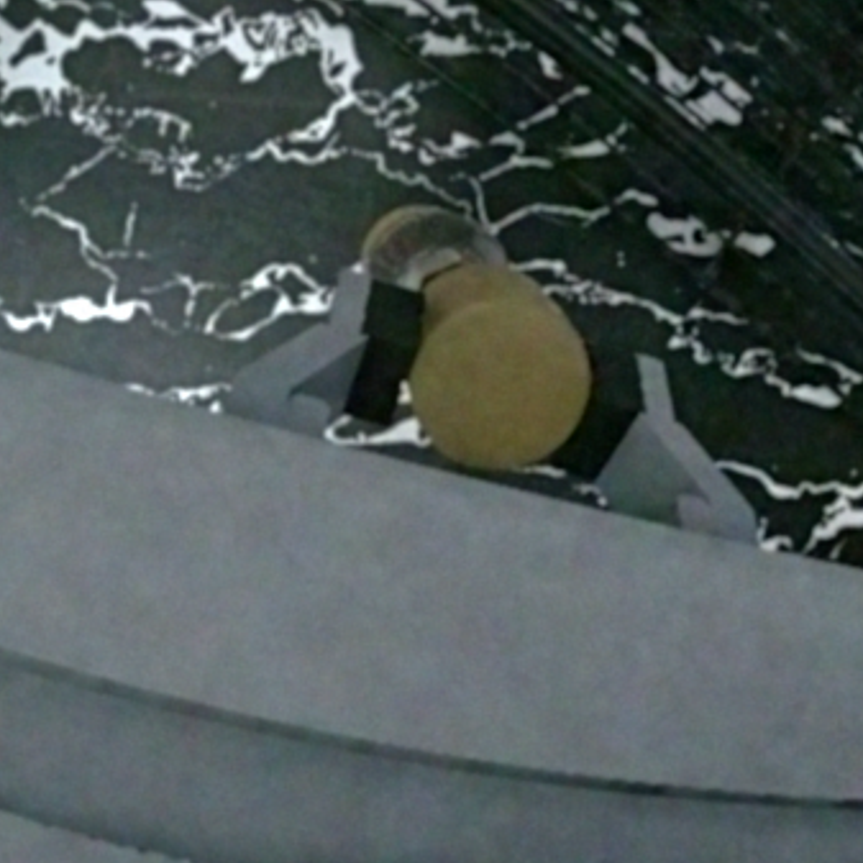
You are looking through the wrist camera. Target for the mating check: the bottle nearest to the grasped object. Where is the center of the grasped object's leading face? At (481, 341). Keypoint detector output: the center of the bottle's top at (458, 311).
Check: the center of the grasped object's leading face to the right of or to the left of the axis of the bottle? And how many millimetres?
right, 1.7 mm
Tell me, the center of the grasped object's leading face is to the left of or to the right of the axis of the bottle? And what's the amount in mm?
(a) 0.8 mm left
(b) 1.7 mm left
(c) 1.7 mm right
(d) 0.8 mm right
c
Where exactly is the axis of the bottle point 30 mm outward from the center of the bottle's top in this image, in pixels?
(474, 332)
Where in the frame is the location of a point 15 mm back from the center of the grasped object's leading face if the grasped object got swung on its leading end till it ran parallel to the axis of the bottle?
(492, 355)
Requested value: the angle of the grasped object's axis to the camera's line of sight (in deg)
18°
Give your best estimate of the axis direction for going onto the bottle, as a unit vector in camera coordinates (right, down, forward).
[-0.12, -0.18, 0.98]
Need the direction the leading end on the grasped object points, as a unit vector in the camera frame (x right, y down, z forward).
[-0.13, -0.30, 0.95]
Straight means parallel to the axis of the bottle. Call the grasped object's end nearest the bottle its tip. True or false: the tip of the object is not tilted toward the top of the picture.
False
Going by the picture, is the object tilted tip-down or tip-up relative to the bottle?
tip-up
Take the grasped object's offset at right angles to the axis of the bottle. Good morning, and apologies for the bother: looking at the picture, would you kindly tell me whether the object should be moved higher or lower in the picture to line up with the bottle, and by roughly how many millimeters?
Higher, by 2.3 mm
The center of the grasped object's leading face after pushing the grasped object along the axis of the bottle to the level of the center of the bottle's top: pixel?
(466, 322)
